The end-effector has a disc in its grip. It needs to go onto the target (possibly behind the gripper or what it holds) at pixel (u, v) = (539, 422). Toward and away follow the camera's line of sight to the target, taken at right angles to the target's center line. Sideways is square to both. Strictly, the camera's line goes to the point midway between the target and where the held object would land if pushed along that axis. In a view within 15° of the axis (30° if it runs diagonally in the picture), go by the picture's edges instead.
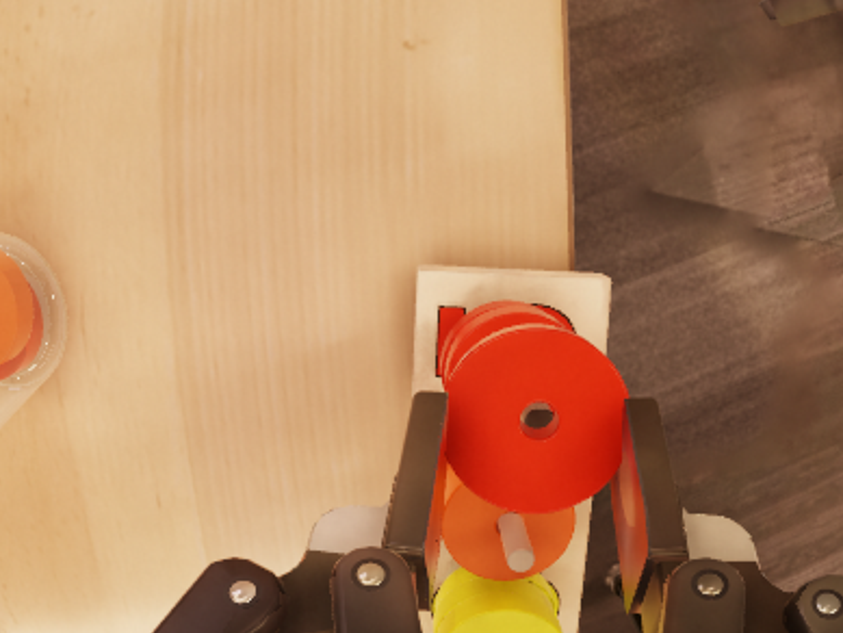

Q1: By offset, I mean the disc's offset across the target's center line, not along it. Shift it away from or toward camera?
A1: Away
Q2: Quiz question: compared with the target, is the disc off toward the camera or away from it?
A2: Toward it
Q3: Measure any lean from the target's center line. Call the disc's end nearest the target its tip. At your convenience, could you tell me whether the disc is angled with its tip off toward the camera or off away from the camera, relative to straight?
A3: Away
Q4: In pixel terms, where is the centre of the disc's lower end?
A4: (533, 413)
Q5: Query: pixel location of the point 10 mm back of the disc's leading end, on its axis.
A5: (536, 423)
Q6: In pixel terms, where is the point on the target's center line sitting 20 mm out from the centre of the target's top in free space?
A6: (555, 457)
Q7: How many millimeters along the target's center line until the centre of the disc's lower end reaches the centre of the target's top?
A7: 8.4 mm
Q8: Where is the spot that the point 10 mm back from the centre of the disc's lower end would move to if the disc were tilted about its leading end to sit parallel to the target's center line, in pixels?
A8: (541, 430)
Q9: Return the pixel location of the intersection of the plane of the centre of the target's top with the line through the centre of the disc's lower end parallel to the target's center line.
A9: (528, 400)
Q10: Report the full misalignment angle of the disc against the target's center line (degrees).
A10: 9 degrees
